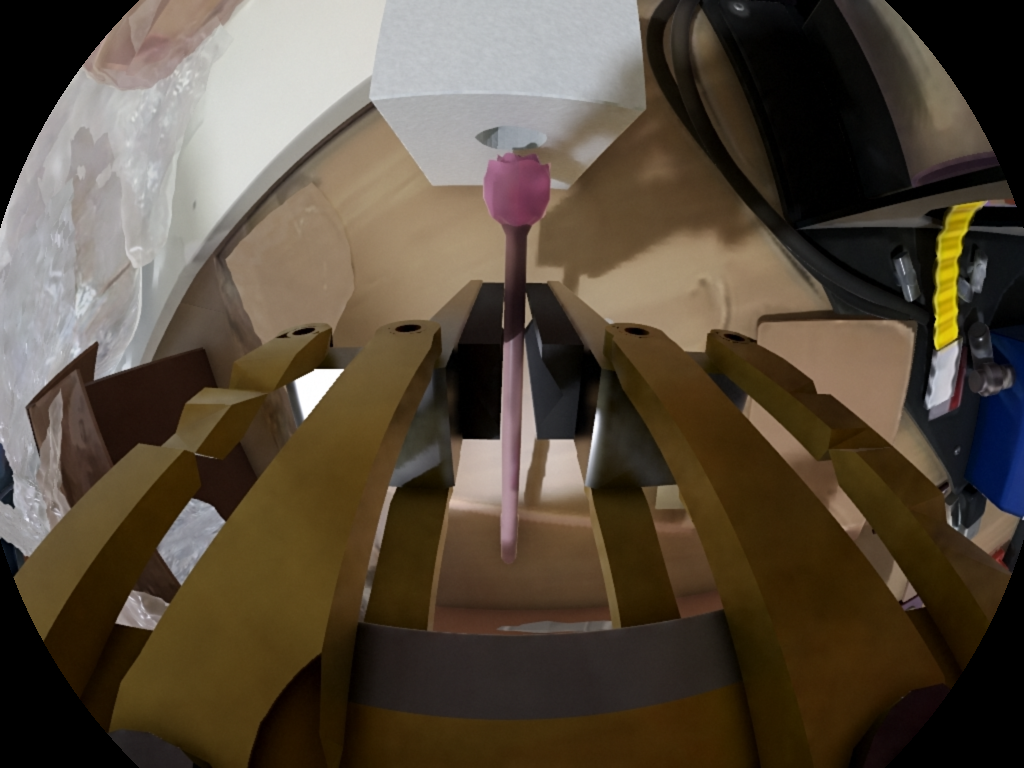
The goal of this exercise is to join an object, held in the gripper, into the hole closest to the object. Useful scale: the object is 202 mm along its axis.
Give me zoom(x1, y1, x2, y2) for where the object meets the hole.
zoom(330, 70, 670, 410)
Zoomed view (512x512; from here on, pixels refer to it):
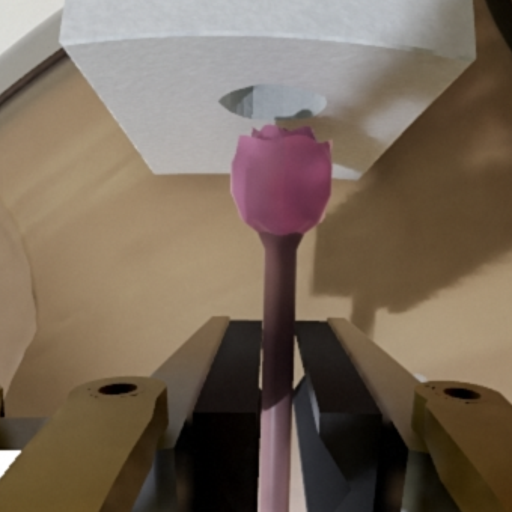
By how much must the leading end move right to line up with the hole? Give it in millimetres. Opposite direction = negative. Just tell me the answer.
-2
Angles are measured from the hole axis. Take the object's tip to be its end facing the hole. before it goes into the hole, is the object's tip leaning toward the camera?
yes
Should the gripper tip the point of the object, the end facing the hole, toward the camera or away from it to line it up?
Away from it
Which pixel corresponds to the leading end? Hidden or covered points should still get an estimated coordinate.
(283, 126)
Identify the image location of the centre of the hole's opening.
(273, 104)
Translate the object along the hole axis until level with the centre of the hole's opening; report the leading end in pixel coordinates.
(284, 107)
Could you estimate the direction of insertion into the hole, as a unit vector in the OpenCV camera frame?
[0.03, -0.96, -0.29]
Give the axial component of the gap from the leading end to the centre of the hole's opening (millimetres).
4 mm
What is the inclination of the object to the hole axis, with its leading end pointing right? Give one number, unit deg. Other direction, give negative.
-1
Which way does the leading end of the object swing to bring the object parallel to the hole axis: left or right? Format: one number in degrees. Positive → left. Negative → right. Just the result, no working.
-1
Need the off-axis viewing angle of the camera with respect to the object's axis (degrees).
86°
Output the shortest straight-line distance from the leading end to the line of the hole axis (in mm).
3 mm
